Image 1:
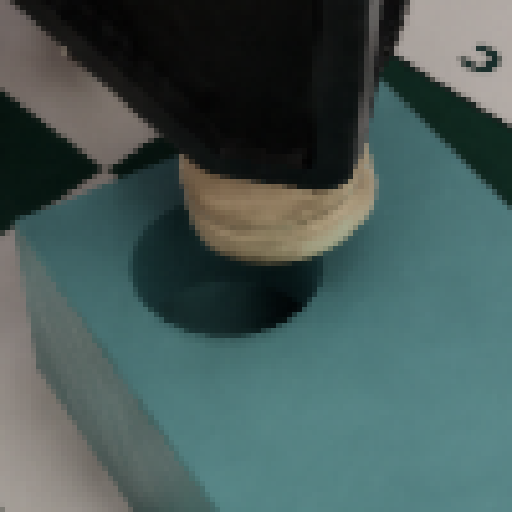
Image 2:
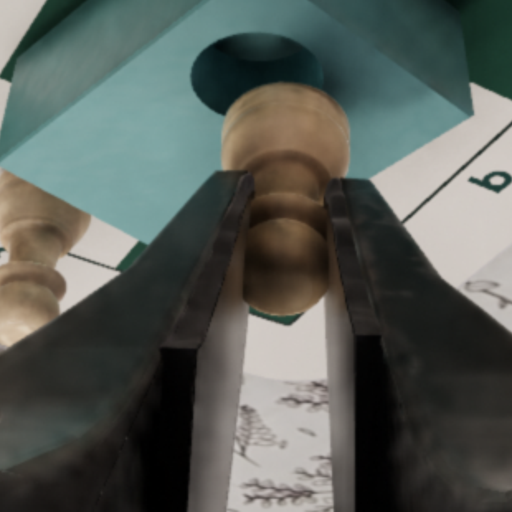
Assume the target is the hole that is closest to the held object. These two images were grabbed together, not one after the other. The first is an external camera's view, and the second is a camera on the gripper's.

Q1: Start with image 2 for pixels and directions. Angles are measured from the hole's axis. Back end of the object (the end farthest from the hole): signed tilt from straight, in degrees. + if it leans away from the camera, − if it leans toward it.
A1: -10.1°
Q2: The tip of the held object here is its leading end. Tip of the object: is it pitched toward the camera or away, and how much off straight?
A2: Away, 10.1°
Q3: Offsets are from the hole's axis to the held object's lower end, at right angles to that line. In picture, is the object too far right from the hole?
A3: Yes
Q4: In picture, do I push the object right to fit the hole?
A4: No
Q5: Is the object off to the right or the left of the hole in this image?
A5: The right
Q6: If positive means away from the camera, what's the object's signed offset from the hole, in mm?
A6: +4.1 mm
